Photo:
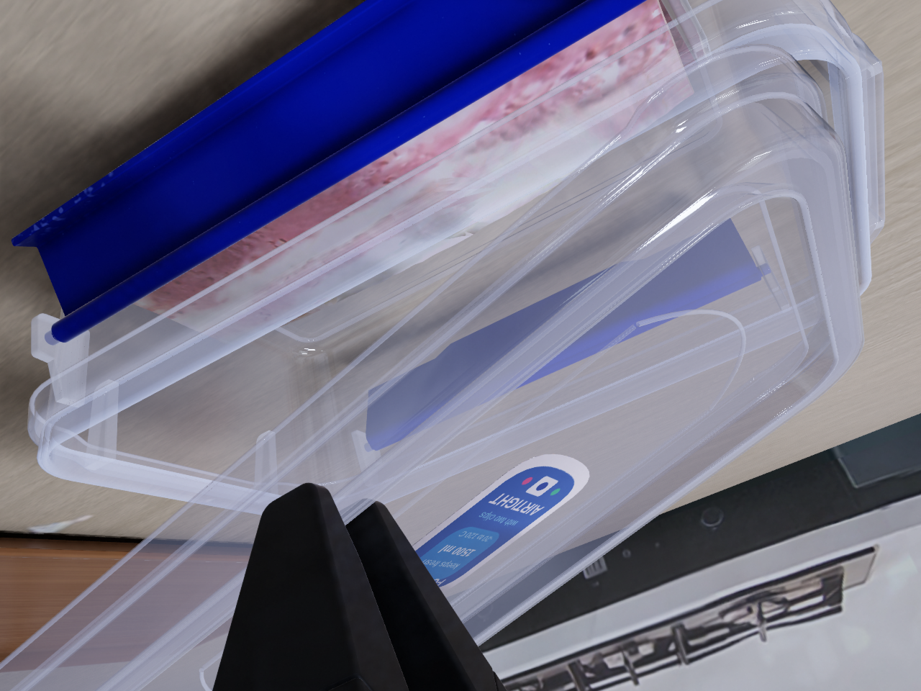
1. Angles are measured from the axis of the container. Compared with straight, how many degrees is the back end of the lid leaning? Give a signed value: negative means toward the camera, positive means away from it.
-6°
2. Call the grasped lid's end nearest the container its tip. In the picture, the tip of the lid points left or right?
left
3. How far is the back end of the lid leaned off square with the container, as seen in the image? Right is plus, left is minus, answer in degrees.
15°
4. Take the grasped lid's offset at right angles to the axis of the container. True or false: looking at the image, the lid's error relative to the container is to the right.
False
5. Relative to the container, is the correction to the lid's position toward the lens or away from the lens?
Away from the lens
